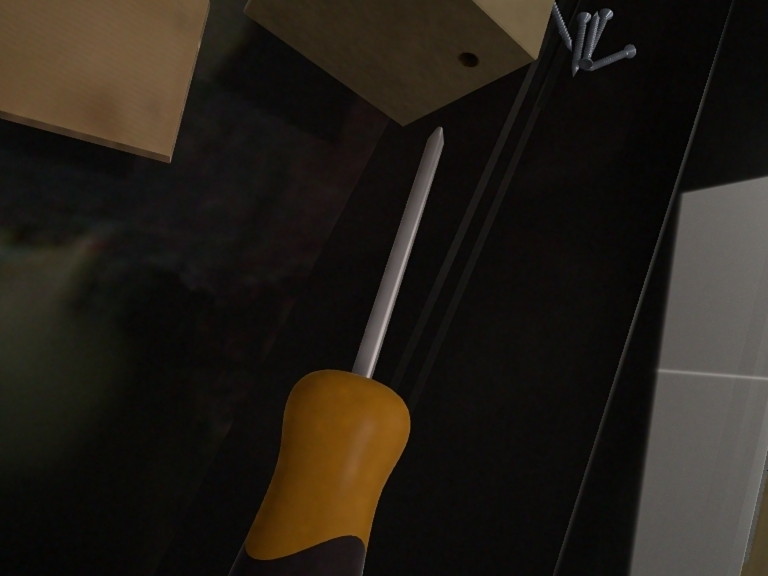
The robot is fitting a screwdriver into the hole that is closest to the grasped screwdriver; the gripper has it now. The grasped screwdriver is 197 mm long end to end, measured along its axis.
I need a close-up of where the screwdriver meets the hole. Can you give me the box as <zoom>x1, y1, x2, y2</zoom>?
<zoom>330, 0, 550, 220</zoom>
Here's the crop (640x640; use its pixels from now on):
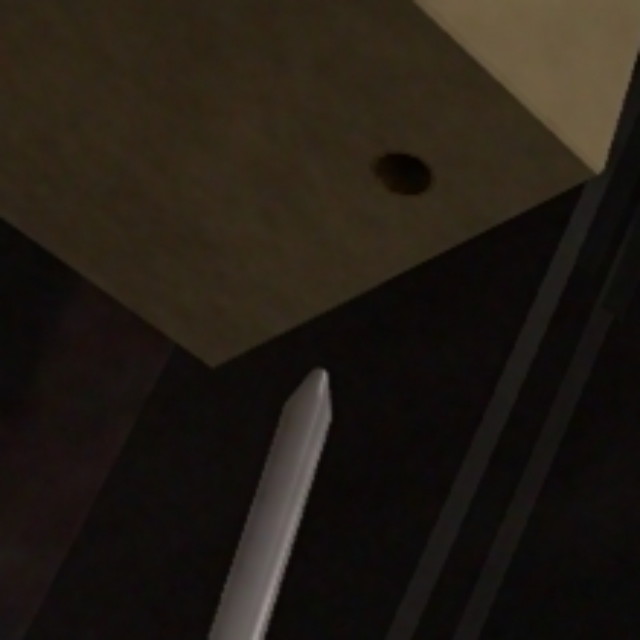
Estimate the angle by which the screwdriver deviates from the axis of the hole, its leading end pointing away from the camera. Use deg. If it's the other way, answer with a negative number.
+13
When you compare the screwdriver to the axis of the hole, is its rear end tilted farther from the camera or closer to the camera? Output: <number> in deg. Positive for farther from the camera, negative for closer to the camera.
-13
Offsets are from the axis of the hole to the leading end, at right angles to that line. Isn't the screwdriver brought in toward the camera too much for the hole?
No
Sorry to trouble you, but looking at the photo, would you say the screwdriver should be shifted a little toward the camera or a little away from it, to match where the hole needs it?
toward
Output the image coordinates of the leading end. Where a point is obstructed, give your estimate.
(319, 374)
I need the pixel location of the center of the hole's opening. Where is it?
(403, 174)
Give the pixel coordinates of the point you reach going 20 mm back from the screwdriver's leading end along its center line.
(274, 515)
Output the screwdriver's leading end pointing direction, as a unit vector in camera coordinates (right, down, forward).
[0.28, -0.84, 0.46]
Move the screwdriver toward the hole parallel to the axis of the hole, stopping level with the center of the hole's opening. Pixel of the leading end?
(380, 194)
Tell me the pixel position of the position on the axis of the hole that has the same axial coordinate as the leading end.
(341, 358)
